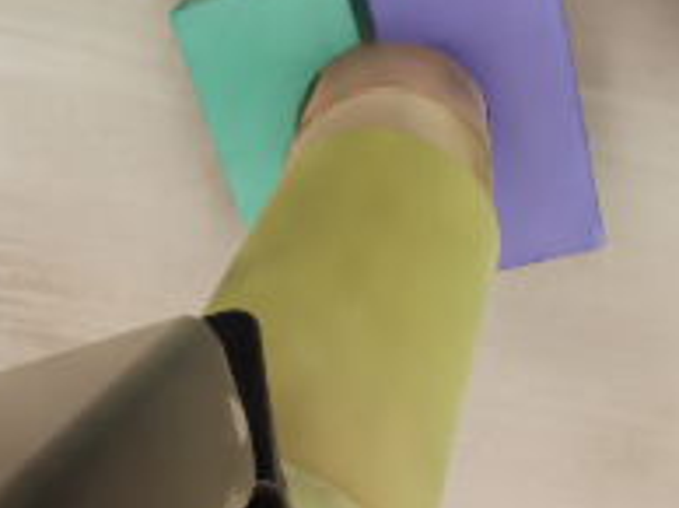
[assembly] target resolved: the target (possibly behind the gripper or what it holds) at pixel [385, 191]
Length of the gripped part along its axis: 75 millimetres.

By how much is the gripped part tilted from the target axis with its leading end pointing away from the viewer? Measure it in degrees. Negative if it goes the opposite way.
-11
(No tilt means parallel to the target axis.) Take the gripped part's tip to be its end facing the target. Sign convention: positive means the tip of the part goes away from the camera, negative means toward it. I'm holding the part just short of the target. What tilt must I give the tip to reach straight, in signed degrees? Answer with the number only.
11
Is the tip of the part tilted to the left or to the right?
The tip is tilted to the right.
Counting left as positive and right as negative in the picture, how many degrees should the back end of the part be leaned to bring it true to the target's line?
-8°
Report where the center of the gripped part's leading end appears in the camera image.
(383, 232)
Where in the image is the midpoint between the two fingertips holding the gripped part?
(218, 454)
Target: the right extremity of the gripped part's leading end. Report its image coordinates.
(498, 257)
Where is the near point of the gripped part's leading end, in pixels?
(396, 128)
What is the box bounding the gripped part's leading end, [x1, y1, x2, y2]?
[273, 126, 500, 325]
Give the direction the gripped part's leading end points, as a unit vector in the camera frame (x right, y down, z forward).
[0.27, -0.58, 0.77]
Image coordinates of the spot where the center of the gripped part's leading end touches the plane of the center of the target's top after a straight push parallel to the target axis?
(391, 181)
